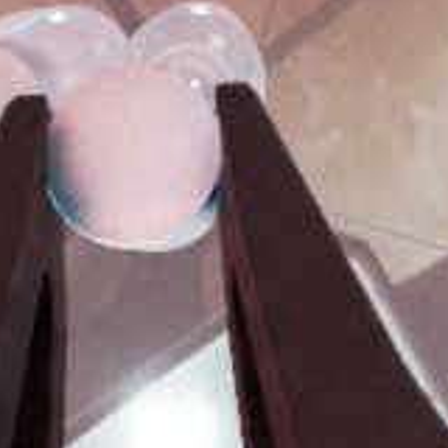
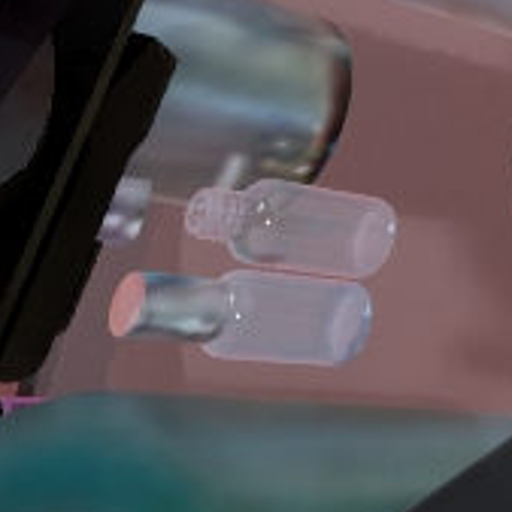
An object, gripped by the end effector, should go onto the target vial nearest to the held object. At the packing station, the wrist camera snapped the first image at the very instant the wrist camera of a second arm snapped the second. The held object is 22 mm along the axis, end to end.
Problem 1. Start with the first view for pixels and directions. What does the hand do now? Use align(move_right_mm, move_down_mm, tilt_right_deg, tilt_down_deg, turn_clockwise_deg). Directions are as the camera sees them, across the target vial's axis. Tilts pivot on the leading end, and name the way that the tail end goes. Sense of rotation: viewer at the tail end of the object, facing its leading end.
align(2.8, -6.4, 2, 20, 0)
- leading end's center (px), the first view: x=156, y=176
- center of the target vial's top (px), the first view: x=186, y=99
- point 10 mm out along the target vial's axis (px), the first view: x=183, y=111
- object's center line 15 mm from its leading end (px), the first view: x=140, y=160
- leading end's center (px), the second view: x=141, y=213
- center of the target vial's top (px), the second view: x=198, y=211
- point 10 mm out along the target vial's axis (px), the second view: x=160, y=205
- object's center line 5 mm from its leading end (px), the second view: x=118, y=210
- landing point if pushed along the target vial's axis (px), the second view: x=207, y=223
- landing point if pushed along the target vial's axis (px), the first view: x=166, y=145
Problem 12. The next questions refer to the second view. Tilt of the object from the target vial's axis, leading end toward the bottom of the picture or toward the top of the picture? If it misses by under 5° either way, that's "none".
none
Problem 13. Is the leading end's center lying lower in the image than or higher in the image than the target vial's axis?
lower
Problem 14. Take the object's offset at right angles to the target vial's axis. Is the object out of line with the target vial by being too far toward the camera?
Yes
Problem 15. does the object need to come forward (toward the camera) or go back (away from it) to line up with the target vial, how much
back, 6 mm
